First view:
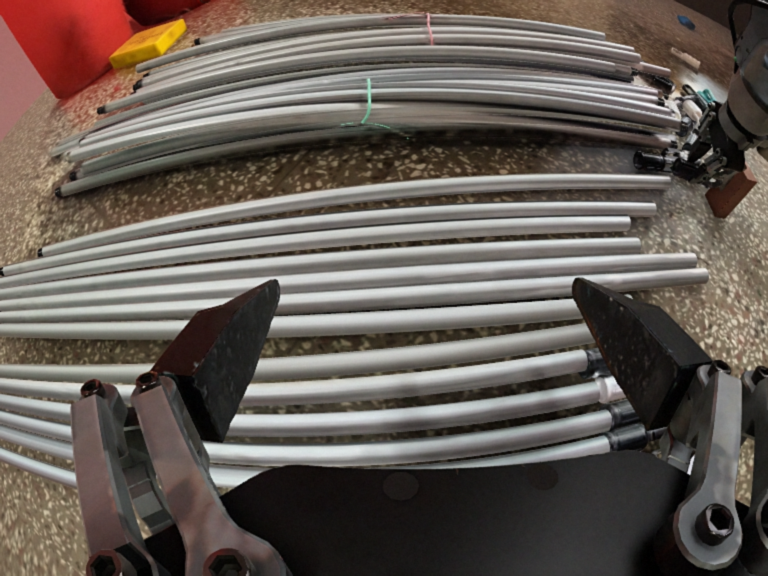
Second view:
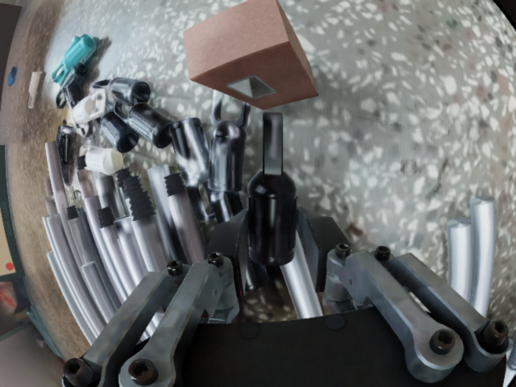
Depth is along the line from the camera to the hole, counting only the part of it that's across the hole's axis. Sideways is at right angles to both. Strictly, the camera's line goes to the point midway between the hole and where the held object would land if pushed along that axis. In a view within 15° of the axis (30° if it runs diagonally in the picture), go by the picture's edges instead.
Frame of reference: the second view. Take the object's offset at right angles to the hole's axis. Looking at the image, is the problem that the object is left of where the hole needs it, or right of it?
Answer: It's right of it.
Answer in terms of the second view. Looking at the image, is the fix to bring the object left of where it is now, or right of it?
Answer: The fix is to bring it left.
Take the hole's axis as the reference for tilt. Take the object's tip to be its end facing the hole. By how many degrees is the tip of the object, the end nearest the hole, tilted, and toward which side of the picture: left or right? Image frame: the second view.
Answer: 13° to the right
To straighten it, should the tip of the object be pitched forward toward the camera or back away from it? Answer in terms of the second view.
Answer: The tip should be pitched back away from the camera.
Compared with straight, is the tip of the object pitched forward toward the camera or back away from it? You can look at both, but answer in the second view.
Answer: The tip is pitched forward toward the camera.
